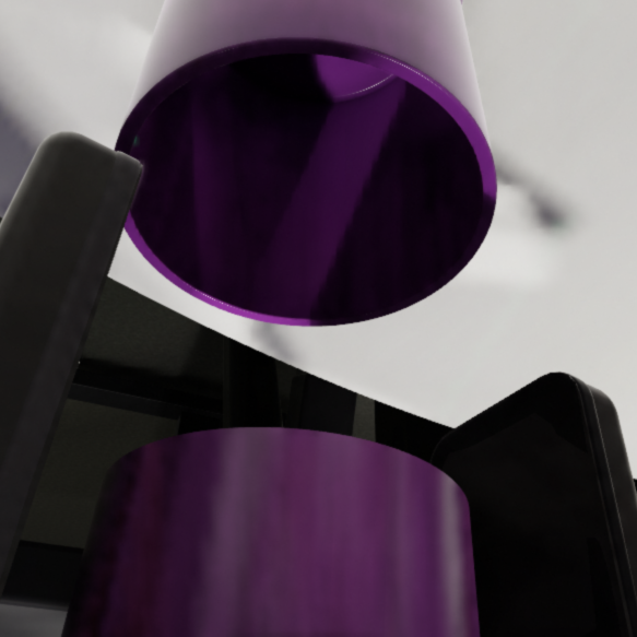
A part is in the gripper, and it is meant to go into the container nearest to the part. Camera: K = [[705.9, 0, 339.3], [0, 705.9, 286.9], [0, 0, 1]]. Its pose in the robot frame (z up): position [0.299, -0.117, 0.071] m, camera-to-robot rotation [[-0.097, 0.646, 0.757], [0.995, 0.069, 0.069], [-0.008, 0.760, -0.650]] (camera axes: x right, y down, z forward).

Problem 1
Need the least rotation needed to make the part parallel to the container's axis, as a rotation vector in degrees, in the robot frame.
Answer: [-1, -1, 0]
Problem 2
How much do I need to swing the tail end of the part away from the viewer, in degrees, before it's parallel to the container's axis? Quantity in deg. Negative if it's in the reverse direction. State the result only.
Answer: -1
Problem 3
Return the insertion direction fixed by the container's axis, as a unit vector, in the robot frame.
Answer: [0.00, 0.00, -1.00]
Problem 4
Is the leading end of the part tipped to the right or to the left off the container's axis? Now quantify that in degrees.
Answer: right, 1°
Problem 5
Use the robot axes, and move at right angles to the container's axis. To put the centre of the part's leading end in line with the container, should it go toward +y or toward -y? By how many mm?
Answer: +y, 0.2 mm
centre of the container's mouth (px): (305, 212)
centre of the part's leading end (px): (286, 514)
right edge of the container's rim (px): (478, 223)
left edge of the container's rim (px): (126, 200)
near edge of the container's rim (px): (314, 54)
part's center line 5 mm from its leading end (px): (280, 578)
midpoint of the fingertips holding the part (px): (317, 321)
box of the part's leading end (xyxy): [100, 427, 468, 572]
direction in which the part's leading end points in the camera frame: [0.03, -0.77, 0.63]
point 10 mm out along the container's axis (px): (301, 279)
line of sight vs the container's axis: 44°
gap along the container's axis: 35.1 mm
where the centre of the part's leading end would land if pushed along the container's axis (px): (303, 211)
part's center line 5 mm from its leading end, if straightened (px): (282, 578)
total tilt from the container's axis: 2°
